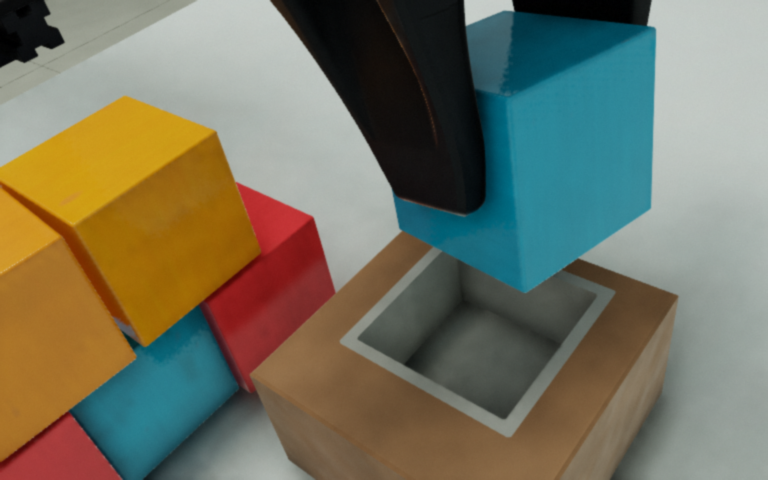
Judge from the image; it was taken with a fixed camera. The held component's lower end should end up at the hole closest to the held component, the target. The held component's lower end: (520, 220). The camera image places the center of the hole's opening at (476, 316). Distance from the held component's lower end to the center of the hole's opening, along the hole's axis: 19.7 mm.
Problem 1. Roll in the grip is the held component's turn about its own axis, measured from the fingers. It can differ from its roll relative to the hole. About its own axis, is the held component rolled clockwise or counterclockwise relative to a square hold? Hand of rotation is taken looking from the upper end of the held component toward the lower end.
clockwise

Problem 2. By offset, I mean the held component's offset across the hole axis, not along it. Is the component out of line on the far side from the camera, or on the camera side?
On the far side from the camera, 10.3 mm.

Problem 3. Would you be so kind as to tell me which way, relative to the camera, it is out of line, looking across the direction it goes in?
Away from the camera

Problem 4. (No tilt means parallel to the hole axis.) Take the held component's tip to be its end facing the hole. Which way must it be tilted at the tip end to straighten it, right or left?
left

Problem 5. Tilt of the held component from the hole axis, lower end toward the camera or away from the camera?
toward

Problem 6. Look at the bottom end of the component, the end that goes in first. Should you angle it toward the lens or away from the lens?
away

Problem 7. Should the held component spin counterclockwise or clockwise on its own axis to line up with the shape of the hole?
counterclockwise

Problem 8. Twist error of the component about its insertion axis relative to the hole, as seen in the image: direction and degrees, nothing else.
clockwise 12°

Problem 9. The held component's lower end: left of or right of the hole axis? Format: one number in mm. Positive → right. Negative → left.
11.4

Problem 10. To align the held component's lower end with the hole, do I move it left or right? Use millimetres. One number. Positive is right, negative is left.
-11.4

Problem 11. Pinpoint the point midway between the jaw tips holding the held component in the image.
(520, 157)

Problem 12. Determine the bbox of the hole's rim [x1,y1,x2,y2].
[355, 237, 598, 420]

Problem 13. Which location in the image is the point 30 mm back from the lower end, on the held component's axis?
(509, 92)

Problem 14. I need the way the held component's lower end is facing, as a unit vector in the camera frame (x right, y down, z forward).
[0.17, 0.84, 0.51]

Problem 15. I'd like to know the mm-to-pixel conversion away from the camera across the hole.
3.2

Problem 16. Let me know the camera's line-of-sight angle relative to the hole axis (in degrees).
42 degrees

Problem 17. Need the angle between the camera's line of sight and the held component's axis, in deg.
59 degrees

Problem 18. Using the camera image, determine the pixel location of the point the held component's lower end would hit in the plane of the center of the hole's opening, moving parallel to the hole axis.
(523, 282)
